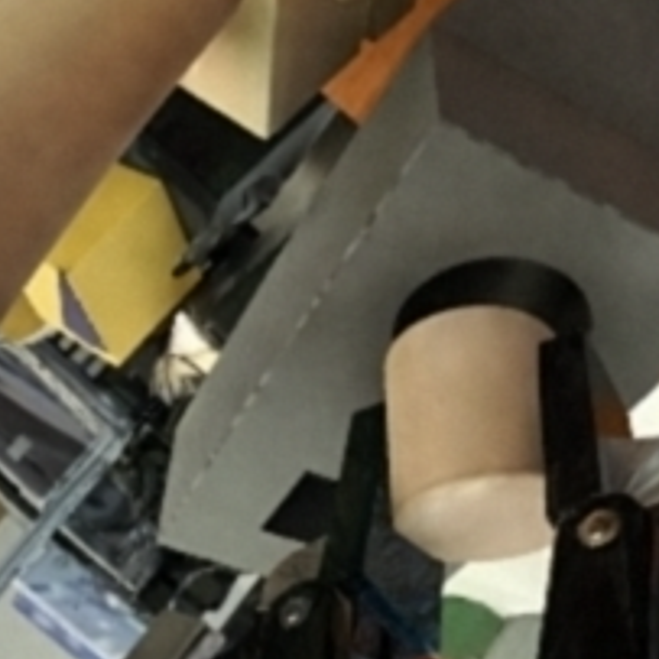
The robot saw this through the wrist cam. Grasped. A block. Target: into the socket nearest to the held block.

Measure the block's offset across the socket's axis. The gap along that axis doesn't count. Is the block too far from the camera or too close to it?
Too far from the camera, by 2.3 mm.

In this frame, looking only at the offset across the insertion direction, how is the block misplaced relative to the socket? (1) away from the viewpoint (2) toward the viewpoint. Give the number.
1

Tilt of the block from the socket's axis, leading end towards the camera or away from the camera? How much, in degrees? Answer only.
8 deg towards

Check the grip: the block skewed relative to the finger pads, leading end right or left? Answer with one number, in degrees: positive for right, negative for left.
0

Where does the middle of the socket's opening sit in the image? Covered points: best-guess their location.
[493, 336]

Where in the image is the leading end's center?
[472, 360]

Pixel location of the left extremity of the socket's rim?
[392, 349]

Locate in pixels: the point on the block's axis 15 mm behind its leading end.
[482, 438]

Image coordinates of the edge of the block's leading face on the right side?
[559, 348]

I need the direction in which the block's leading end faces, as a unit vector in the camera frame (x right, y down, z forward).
[-0.13, -0.68, 0.72]

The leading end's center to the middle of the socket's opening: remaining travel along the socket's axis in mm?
2.7 mm

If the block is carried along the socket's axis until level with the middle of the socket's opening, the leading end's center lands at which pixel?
[471, 349]

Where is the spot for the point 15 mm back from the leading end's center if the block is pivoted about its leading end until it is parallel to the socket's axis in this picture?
[481, 430]
